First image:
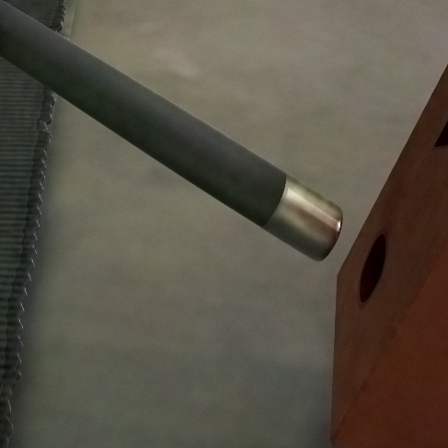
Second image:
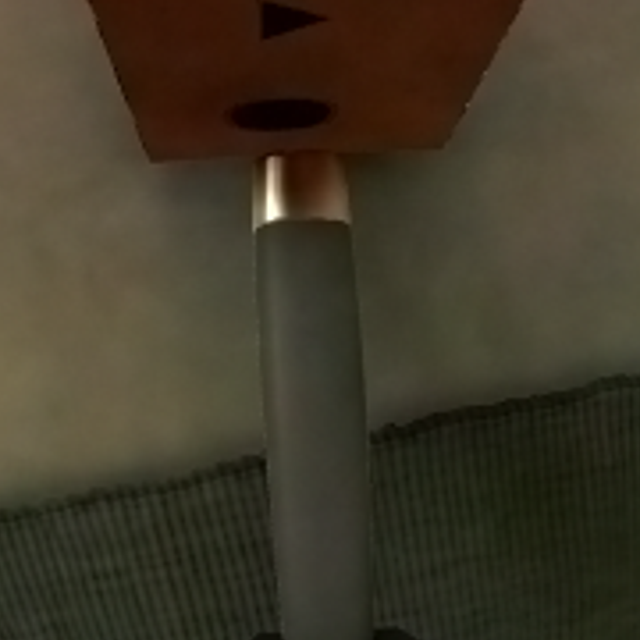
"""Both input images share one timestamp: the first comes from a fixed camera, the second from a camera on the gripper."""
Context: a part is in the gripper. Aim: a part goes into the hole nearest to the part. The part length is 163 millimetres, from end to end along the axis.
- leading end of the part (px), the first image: (331, 235)
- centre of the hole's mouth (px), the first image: (372, 268)
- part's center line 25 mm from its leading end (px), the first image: (211, 167)
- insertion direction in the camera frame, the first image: [0.93, 0.37, 0.08]
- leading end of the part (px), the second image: (297, 161)
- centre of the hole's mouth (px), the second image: (280, 115)
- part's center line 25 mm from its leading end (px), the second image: (307, 310)
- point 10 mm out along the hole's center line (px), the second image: (284, 171)
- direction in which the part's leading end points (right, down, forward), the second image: [-0.05, -0.98, 0.20]
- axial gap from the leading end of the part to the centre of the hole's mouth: 10 mm
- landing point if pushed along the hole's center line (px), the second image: (293, 104)
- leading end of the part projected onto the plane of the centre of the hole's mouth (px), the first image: (382, 255)
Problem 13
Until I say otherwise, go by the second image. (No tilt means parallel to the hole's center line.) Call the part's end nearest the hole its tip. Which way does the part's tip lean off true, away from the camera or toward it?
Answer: Away
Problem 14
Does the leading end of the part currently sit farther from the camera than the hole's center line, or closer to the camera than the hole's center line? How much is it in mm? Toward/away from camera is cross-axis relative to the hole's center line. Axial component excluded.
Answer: 4 mm closer
